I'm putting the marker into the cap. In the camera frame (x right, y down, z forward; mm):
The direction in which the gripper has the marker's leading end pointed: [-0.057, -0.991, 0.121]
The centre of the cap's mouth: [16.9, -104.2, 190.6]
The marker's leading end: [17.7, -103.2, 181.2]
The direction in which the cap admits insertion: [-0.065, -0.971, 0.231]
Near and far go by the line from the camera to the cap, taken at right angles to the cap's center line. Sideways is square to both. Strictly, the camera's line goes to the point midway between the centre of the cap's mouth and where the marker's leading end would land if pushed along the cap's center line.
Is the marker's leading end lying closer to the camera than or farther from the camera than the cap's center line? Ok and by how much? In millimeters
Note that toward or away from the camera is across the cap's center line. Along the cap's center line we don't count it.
Closer, 8.7 mm
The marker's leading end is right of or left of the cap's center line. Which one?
Right
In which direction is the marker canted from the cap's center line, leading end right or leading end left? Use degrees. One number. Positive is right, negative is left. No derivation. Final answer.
1.5
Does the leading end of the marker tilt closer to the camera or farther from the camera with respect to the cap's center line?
Closer
